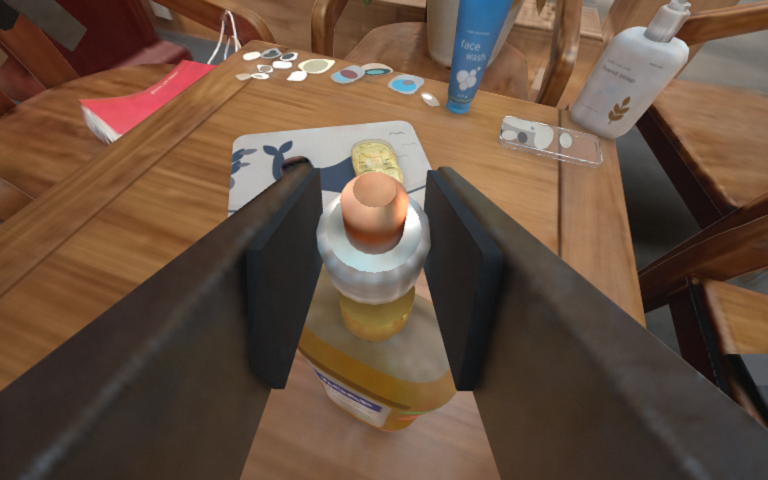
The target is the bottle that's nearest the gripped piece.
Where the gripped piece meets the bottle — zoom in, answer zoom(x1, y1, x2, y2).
zoom(220, 110, 500, 390)
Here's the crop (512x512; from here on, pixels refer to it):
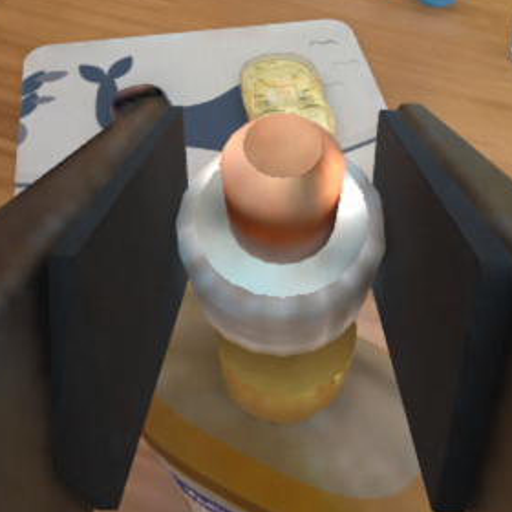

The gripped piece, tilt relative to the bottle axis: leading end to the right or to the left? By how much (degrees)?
0.6° right

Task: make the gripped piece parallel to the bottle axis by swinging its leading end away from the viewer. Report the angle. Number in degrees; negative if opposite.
-7.8

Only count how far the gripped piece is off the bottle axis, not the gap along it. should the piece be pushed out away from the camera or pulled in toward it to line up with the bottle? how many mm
pulled in toward the camera, 7.6 mm

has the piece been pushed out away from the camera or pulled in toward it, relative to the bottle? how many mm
pushed out away from the camera, 7.6 mm

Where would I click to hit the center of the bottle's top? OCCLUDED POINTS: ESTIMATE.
(286,326)

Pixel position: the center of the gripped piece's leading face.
(281,268)

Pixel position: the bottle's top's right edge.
(357,329)

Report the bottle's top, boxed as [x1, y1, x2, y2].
[216, 266, 357, 395]

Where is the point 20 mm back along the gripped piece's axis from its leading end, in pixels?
(282,212)

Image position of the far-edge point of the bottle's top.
(289,265)

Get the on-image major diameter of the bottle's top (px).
142

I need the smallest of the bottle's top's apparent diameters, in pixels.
128

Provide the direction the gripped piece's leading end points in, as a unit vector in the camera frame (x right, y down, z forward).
[-0.03, 0.45, 0.89]

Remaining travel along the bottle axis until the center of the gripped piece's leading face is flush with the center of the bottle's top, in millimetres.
7.1 mm

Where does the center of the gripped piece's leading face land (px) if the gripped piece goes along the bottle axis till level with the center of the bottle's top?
(281,288)

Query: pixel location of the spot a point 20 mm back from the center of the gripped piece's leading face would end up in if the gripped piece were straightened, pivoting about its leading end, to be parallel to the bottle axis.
(284,196)
